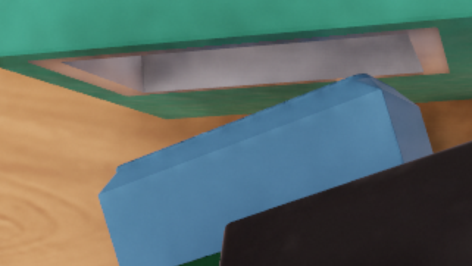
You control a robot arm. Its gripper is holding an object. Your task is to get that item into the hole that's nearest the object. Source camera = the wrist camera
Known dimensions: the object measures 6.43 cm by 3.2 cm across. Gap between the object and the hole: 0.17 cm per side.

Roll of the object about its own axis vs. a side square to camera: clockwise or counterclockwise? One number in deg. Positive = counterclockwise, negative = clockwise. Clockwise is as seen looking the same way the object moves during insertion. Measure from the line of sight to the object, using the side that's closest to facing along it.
22
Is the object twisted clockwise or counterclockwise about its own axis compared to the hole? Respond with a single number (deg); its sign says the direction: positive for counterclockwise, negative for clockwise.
8
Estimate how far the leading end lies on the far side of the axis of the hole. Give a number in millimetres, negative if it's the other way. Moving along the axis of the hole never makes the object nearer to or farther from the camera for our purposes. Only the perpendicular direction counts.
3.7
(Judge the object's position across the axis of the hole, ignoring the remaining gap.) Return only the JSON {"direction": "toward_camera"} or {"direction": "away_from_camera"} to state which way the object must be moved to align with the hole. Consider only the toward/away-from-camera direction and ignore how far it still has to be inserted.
{"direction": "toward_camera"}
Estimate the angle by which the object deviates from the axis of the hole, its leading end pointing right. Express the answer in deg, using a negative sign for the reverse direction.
-14
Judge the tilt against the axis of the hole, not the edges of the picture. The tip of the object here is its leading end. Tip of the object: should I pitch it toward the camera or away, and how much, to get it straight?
Toward, 4°
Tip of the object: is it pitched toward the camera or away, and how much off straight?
Away, 4°
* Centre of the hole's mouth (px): [255, 67]
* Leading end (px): [257, 127]
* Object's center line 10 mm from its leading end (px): [270, 172]
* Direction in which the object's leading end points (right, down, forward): [-0.29, -0.96, -0.01]
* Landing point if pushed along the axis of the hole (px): [254, 71]
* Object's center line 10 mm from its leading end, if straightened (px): [259, 174]
